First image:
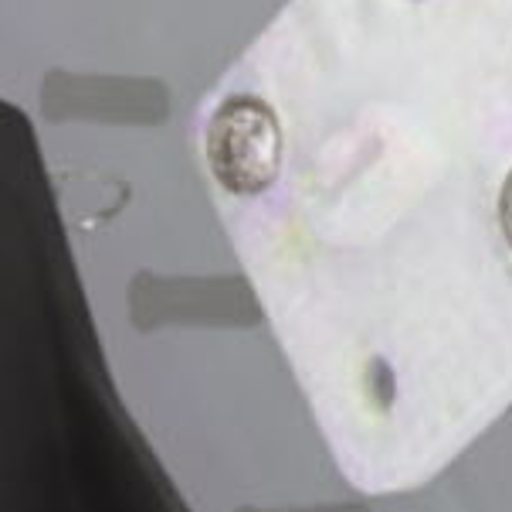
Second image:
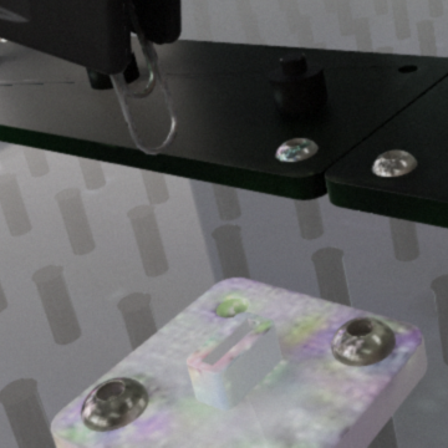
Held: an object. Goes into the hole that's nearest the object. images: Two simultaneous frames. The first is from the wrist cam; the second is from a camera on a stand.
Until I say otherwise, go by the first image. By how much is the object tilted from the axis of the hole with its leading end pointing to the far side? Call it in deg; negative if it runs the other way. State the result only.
5
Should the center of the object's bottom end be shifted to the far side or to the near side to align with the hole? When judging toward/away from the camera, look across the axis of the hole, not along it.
far side
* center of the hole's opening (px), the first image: [344, 172]
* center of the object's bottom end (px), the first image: [123, 205]
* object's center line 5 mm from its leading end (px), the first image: [79, 203]
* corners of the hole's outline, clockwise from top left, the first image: [372, 126], [385, 148], [317, 218], [305, 196]
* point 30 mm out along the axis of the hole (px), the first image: [91, 160]
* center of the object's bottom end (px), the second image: [164, 151]
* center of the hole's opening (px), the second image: [230, 340]
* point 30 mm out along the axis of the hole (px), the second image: [182, 145]
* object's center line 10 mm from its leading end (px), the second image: [139, 81]
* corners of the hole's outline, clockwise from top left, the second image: [200, 360], [247, 318], [259, 322], [213, 364]
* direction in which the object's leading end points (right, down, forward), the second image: [0.23, 0.90, 0.38]
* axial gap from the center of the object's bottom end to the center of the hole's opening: 28.5 mm
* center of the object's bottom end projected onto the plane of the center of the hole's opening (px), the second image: [211, 332]
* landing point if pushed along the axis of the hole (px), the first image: [364, 213]
